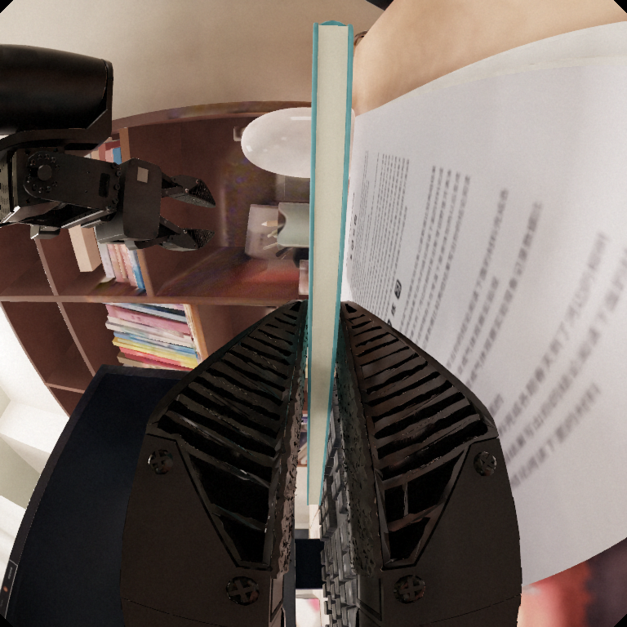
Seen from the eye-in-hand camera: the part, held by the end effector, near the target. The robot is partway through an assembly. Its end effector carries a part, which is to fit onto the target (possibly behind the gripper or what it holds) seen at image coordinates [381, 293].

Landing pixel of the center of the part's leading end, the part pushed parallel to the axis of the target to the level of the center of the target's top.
[382, 246]
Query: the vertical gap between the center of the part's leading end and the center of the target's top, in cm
3.4
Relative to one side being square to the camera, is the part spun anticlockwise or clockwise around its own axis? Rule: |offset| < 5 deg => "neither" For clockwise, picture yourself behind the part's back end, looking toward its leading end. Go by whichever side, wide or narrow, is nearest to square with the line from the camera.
Clockwise
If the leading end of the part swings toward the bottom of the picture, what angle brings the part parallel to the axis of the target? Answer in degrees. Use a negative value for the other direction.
1
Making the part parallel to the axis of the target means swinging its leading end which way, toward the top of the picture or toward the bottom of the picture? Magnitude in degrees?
1 deg down
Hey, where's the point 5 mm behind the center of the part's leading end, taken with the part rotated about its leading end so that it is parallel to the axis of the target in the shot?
[314, 242]
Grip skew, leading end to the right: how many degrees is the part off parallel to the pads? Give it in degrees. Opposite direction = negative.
90
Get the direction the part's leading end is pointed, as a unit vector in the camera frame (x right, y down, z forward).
[1.00, 0.02, 0.00]
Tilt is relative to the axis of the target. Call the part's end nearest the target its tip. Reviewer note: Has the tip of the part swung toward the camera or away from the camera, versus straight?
The tip has swung 3° toward the camera.
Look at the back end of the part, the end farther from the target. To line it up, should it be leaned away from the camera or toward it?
Toward it
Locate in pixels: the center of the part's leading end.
[323, 243]
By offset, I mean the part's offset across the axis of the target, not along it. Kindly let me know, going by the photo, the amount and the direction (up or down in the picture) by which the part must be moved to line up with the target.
Down, 26 mm
